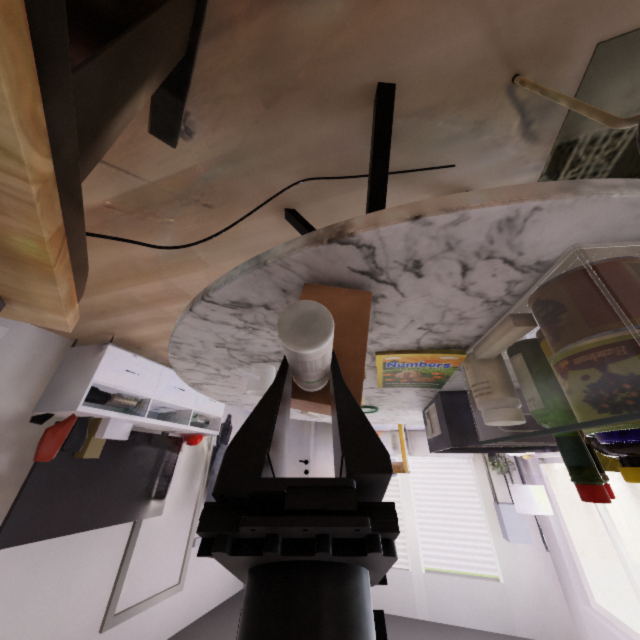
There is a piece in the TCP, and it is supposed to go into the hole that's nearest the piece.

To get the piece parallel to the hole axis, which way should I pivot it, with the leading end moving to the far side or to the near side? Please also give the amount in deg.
1.6° to the near side
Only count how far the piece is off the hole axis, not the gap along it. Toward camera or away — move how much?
2.8 mm away from the camera.
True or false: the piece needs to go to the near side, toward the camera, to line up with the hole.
False
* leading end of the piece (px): [311, 373]
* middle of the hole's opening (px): [311, 372]
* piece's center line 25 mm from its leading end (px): [310, 362]
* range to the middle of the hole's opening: 20.2 cm
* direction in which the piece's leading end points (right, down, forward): [0.01, 0.49, 0.87]
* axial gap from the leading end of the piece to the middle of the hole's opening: 6.2 mm
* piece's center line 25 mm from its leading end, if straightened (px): [309, 361]
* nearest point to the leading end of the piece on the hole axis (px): [311, 369]
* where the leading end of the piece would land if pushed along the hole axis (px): [312, 375]
